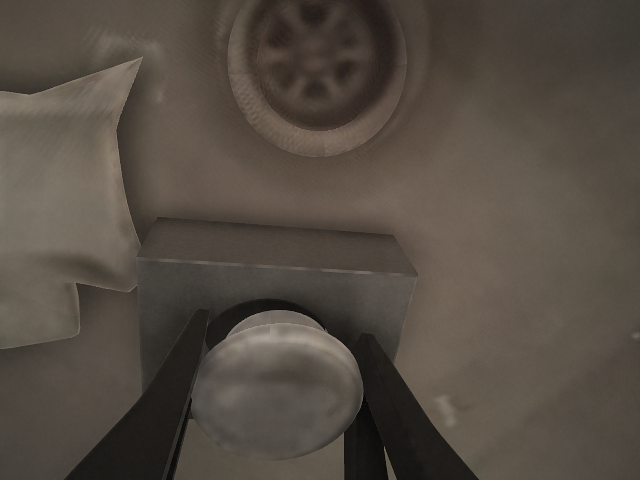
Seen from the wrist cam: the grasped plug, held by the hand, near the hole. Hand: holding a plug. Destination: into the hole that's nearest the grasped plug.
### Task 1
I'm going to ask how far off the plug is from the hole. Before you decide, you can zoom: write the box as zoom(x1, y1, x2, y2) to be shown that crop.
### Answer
zoom(120, 170, 370, 420)
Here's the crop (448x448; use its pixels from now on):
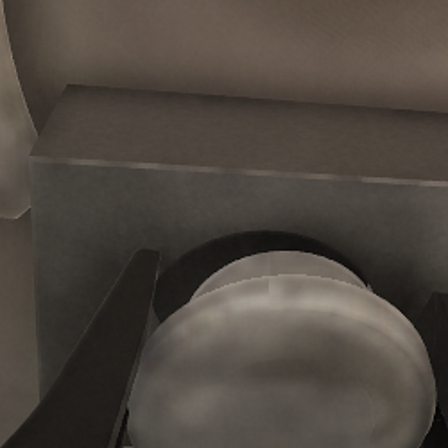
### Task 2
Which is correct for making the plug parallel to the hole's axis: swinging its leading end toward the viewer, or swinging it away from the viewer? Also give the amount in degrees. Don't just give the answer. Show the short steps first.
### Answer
If it were straight, the plug would be seen about 41° from end-on
It's seen about 42° from end-on
Its tail end leans 42 - 41 = 1° away from the viewer, so its leading end points toward the viewer
=> Away, 1°
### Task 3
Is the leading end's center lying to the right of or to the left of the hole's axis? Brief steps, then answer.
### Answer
Leading end at (281, 330), hole at (261, 329)
Gap along the axis ≈ 4.1 mm
Pushed straight in, it lands at (280, 313)
Its miss has a component of 19.9 px to the right
Scale that way ≈ 6.35 px/mm
Offset = 19.9 / 6.35 = 3.1 mm
=> Right
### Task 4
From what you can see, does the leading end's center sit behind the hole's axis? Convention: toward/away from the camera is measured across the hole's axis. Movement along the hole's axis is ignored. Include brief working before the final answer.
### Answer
Leading end at (281, 330), hole at (261, 329)
Gap along the axis ≈ 4.1 mm
Pushed straight in, it lands at (280, 313)
Its miss has a component of 14.2 px toward the viewer
Scale that way ≈ 4.97 px/mm
Offset = 14.2 / 4.97 = 2.9 mm
=> No
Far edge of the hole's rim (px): (264, 415)
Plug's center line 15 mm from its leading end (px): (284, 406)
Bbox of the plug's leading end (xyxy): [180, 249, 379, 403]
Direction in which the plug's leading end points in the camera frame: [-0.11, -0.45, 0.88]
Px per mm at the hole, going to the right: 6.3
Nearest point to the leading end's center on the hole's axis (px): (261, 346)
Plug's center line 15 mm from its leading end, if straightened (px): (285, 404)
